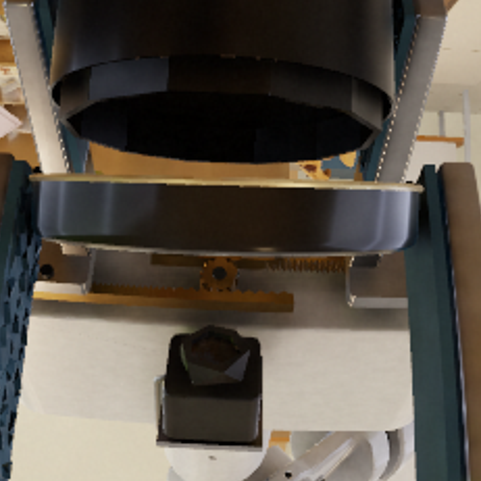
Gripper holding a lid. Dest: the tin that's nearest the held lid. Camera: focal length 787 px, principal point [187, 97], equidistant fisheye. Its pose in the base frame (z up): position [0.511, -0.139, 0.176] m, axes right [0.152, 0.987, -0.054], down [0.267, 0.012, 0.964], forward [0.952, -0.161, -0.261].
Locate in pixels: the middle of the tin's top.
[219, 134]
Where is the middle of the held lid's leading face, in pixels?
[226, 183]
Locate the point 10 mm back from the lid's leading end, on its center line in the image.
[224, 241]
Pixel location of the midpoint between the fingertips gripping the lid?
[225, 189]
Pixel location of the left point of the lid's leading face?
[34, 176]
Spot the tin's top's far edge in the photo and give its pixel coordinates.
[219, 164]
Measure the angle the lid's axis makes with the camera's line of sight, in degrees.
89
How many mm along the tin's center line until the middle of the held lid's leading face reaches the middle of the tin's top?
10 mm
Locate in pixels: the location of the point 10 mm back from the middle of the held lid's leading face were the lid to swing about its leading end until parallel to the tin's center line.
[223, 241]
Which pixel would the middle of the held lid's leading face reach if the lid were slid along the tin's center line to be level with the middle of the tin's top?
[228, 126]
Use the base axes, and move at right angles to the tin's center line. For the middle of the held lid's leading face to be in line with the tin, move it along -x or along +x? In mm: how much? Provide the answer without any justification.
7 mm +x
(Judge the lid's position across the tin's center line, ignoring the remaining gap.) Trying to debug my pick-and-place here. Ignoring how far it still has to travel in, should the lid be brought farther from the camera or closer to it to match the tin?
Farther
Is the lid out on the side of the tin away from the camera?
No
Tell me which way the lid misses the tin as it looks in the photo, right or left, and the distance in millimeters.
Right, 2 millimeters
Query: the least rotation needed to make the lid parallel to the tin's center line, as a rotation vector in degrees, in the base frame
[0, -8, 0]
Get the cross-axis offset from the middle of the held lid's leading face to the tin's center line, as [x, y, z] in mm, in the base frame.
[7.3, -2.4, 0.0]
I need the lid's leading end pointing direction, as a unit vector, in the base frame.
[-0.13, 0.00, -0.99]
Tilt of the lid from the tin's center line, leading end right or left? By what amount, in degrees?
1° left
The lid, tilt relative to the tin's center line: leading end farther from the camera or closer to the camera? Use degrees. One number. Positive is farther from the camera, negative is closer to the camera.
-8
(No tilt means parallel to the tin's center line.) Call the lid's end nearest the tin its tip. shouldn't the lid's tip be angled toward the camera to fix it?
no
